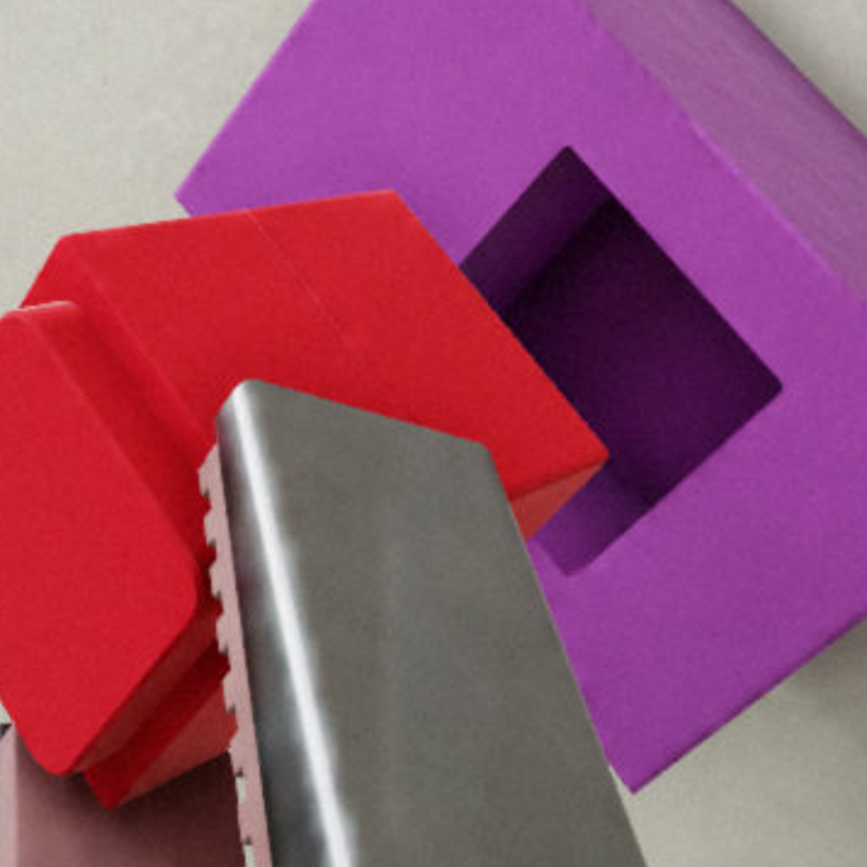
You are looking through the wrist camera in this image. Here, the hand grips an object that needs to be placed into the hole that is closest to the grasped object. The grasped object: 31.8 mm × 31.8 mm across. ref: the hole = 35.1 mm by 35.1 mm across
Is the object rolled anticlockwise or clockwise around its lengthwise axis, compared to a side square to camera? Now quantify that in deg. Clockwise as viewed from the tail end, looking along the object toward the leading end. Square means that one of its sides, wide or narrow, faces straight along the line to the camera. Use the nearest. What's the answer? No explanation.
25° anticlockwise

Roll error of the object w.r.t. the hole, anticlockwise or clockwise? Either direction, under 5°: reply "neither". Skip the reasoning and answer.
neither

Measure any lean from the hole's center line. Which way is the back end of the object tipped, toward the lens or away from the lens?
Away from the lens

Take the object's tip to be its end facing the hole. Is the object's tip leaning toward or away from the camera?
It's leaning toward the camera.

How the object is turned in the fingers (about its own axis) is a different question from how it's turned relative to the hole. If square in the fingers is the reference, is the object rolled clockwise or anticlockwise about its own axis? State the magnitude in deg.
1° clockwise

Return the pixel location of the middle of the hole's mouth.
[568, 366]

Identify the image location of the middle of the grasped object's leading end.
[403, 425]

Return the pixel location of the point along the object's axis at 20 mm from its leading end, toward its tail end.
[254, 474]

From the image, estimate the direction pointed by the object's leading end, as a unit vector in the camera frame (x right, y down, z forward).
[0.64, -0.14, 0.75]

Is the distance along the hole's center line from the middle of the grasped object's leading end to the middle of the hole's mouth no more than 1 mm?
no

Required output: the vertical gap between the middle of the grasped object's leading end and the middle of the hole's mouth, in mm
33.3

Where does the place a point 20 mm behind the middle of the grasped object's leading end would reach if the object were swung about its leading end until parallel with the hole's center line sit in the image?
[267, 471]
